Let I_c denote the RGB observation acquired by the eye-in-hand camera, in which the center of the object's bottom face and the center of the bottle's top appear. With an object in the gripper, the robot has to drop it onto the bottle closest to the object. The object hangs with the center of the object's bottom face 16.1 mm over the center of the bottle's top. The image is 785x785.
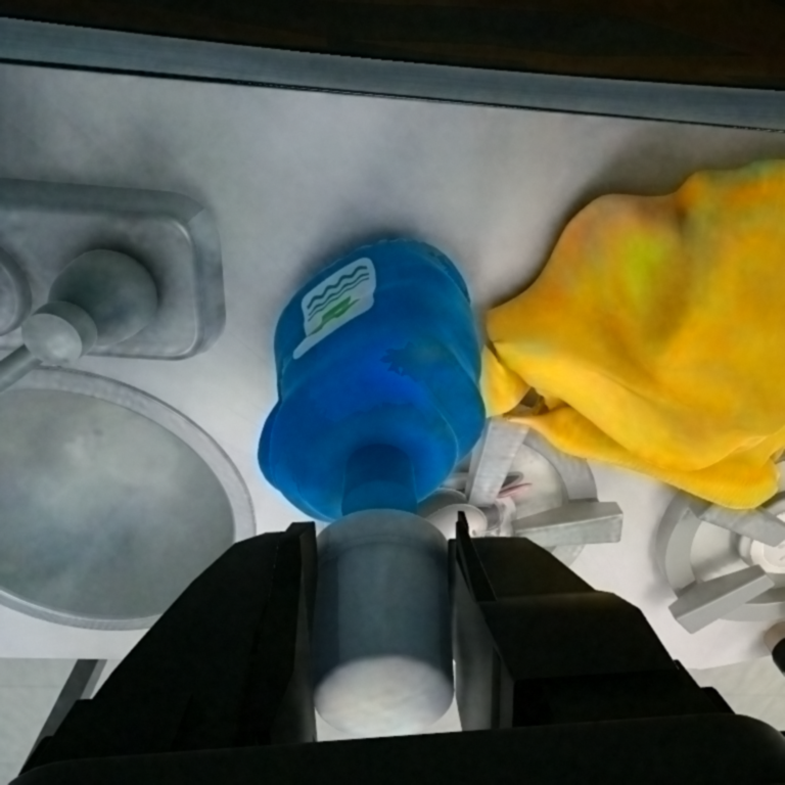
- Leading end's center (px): (379, 562)
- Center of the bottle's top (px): (379, 510)
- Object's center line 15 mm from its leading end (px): (382, 640)
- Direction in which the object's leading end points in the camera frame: [-0.04, -0.48, 0.88]
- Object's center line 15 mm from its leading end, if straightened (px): (381, 641)
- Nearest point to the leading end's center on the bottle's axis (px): (381, 573)
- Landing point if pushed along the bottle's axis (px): (378, 500)
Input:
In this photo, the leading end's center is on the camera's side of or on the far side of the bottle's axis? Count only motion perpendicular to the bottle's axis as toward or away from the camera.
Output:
Camera's side
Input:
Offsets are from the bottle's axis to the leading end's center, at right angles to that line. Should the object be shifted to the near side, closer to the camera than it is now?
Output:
No
